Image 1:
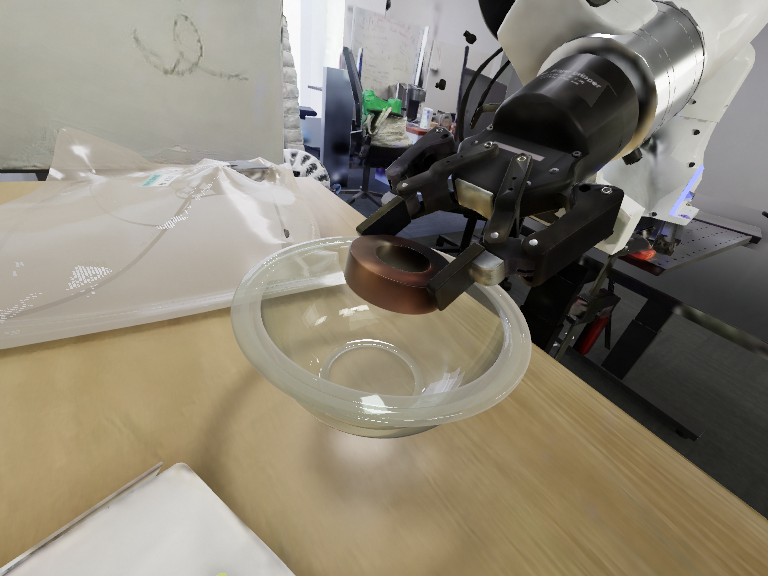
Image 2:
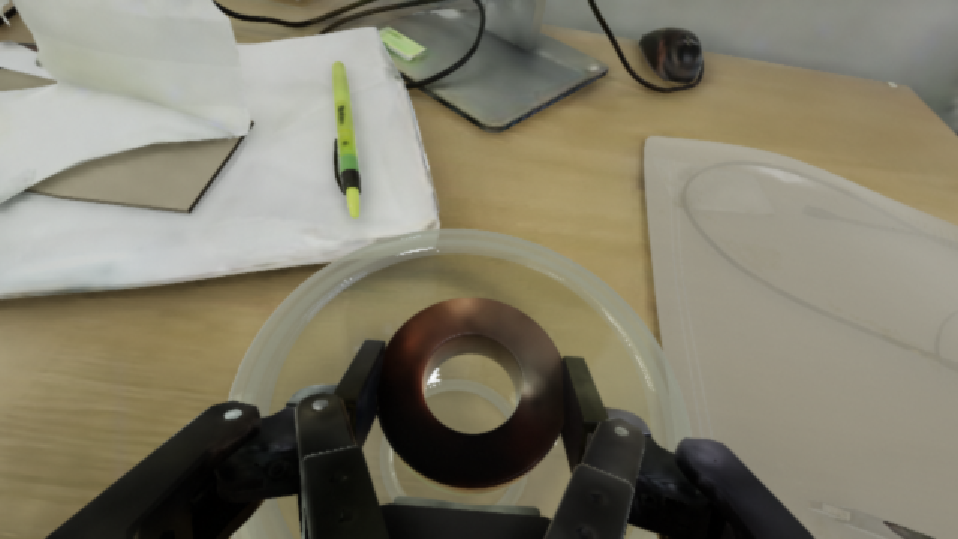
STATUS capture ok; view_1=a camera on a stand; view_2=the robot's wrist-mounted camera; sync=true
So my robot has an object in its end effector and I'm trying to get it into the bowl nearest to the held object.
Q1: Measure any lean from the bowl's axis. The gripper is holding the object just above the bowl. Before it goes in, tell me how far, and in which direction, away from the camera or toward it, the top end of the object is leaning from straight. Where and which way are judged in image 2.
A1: 6 degrees, toward the camera
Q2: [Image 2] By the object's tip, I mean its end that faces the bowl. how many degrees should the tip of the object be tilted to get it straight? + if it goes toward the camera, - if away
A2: +6°
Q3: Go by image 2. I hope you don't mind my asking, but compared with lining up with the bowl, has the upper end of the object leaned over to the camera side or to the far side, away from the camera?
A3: Camera side
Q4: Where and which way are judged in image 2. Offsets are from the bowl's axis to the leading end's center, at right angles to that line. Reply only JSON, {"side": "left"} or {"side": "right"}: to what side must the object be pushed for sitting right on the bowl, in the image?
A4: {"side": "left"}
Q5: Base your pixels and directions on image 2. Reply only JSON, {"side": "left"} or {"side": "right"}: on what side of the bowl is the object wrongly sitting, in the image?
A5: {"side": "right"}
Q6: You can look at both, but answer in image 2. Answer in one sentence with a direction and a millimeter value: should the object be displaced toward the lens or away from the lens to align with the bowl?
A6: It should be displaced 6.2 mm away from the lens.
